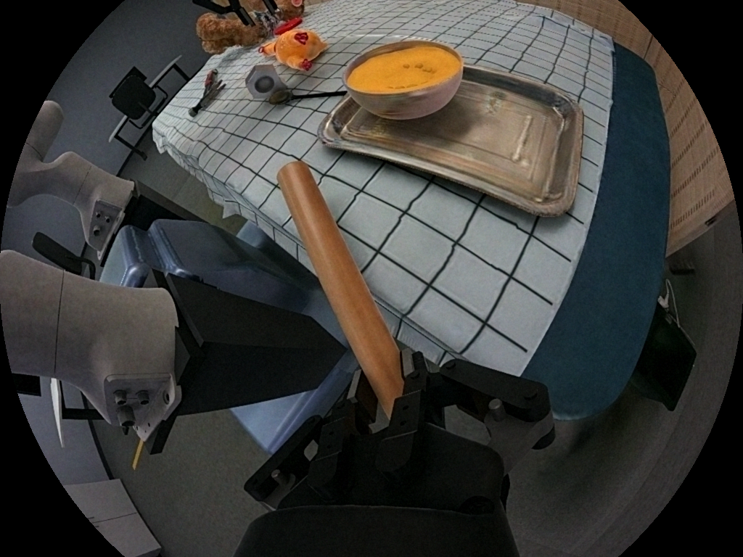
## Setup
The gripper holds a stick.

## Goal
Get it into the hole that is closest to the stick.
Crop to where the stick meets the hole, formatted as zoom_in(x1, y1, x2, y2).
zoom_in(100, 0, 430, 330)
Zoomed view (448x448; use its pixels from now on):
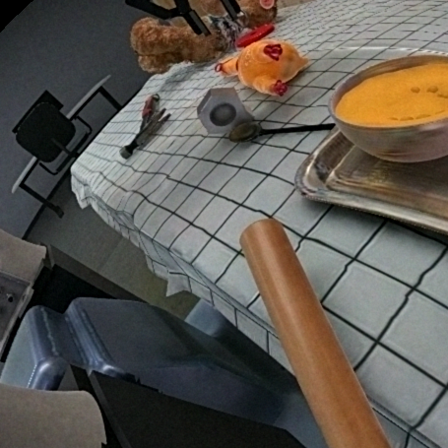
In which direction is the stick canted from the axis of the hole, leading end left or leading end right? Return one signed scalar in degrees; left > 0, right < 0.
4
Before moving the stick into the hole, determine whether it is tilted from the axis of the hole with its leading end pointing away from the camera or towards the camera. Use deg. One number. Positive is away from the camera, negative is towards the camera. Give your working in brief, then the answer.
If it were straight, the stick would be seen about 41° from end-on
It's seen about 52° from end-on
Its back end leans 52 - 41 = 11° away from the camera, so its leading end points towards the camera
Answer: -11
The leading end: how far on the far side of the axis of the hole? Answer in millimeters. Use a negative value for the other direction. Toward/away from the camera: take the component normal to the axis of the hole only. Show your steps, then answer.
Leading end at (260, 233), hole at (222, 114)
Gap along the axis ≈ 243.9 mm
Pushed straight in, it lands at (221, 107)
Its miss has a component of 7.7 px towards the camera
Scale that way ≈ 0.77 px/mm
Offset = 7.7 / 0.77 = 10.0 mm
Answer: -10.0
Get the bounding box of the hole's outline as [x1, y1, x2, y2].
[209, 102, 236, 126]
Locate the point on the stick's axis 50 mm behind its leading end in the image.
(290, 301)
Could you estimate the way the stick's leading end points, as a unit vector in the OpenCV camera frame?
[-0.44, -0.88, 0.15]
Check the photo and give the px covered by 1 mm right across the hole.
0.9
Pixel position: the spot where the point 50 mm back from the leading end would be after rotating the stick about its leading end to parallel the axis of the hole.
(281, 294)
